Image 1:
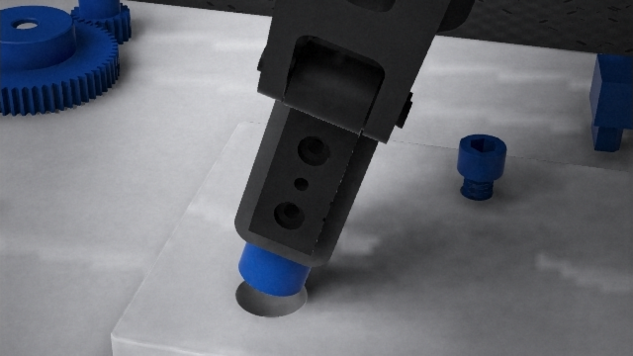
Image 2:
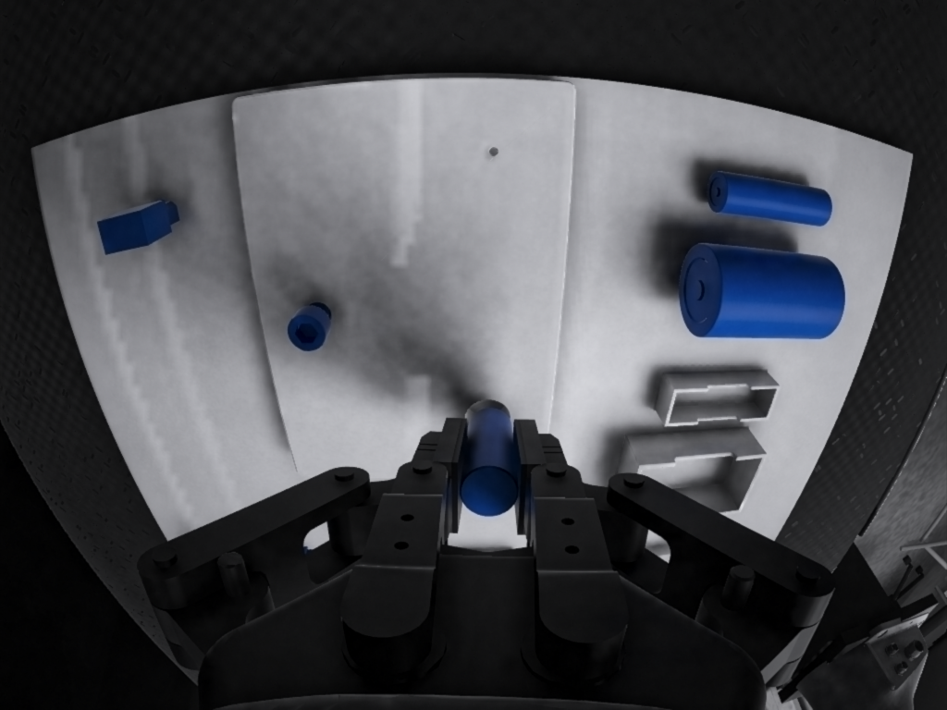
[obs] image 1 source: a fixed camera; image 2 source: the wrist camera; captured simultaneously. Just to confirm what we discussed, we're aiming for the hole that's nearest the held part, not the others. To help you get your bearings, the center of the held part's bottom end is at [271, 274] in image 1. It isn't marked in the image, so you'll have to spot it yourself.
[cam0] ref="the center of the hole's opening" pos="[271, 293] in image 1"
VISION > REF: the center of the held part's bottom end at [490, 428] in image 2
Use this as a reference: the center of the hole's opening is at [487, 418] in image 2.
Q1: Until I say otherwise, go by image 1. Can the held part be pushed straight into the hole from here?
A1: Not yet. Swing the held part's rear end 17° to the left, pivoting on its leading end. Move the held part 0.7 mm further from the camera. Then push it straight in.
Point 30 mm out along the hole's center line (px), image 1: [271, 187]
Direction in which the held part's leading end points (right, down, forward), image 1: [-0.31, 0.81, 0.50]
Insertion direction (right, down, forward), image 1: [-0.02, 0.85, 0.53]
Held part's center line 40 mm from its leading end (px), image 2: [489, 477]
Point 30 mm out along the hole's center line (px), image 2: [491, 472]
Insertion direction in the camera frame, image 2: [-0.02, -0.49, 0.87]
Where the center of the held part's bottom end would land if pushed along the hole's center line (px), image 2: [489, 418]
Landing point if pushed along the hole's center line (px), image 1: [271, 295]
